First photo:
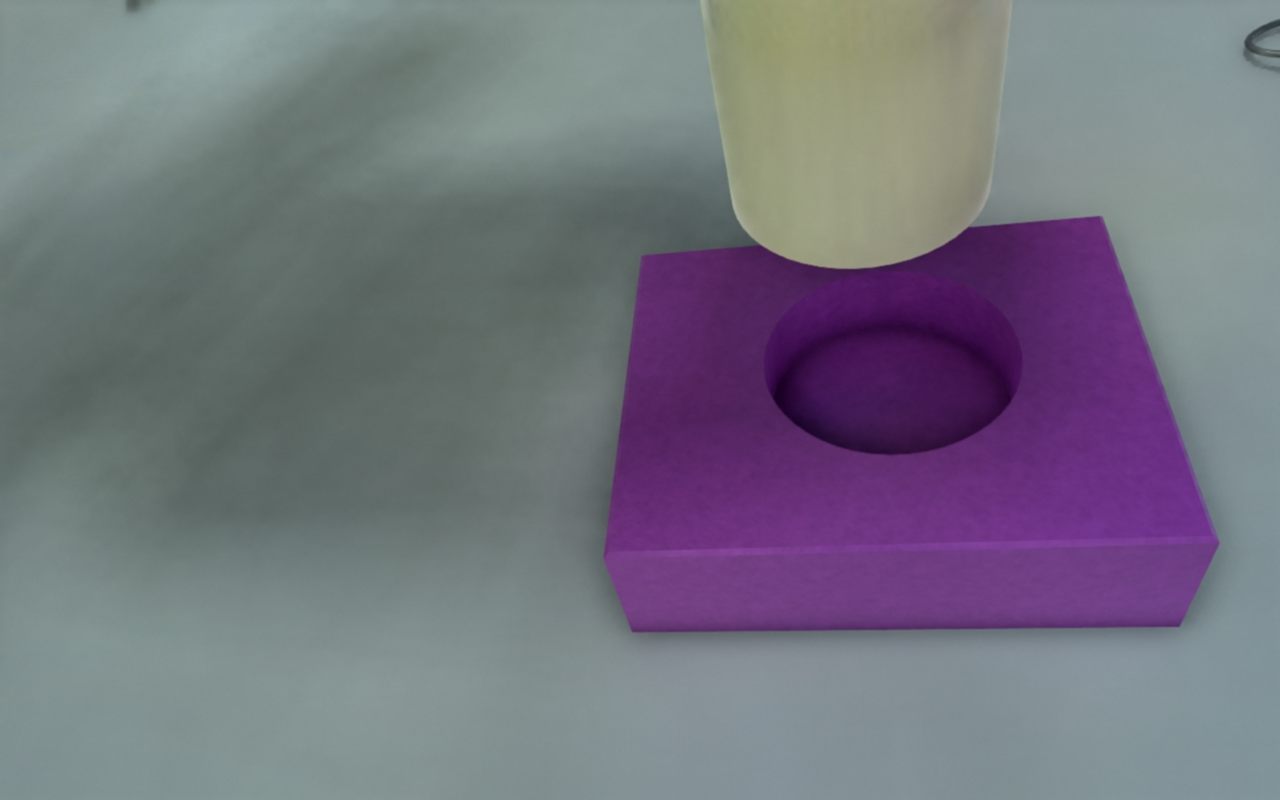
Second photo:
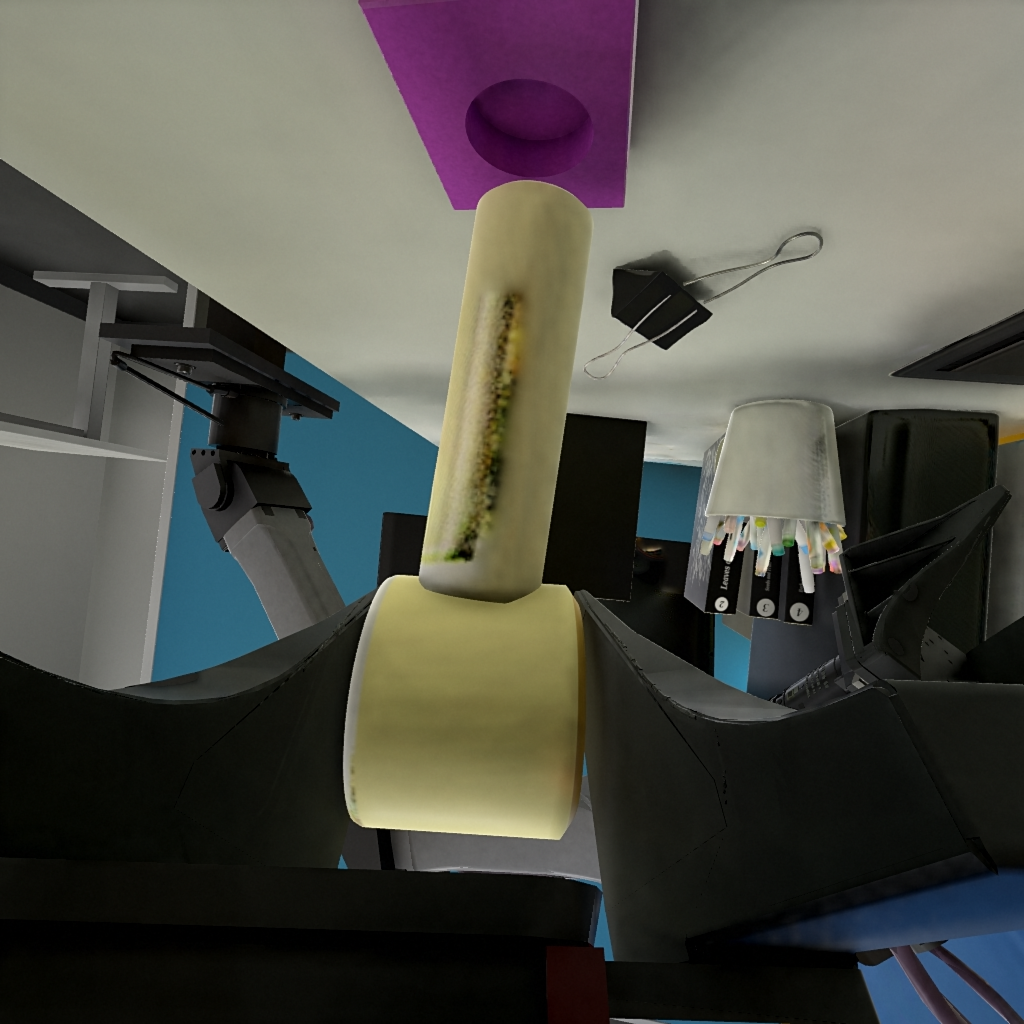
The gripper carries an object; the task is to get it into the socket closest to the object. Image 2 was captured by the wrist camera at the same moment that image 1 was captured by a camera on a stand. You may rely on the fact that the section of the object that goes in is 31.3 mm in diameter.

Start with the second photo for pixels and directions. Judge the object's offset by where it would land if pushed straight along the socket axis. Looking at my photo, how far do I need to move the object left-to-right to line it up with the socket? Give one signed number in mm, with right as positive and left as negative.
-3 mm
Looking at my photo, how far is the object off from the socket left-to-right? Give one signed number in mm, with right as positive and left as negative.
+3 mm
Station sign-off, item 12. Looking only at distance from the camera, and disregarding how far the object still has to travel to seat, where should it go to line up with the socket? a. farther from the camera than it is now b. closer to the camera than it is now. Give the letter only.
a
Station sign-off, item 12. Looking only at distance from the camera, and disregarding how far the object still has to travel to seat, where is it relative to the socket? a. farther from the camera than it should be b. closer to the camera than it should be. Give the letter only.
b
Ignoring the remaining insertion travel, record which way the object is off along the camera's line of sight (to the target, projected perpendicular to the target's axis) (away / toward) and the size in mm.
Toward, 4 mm
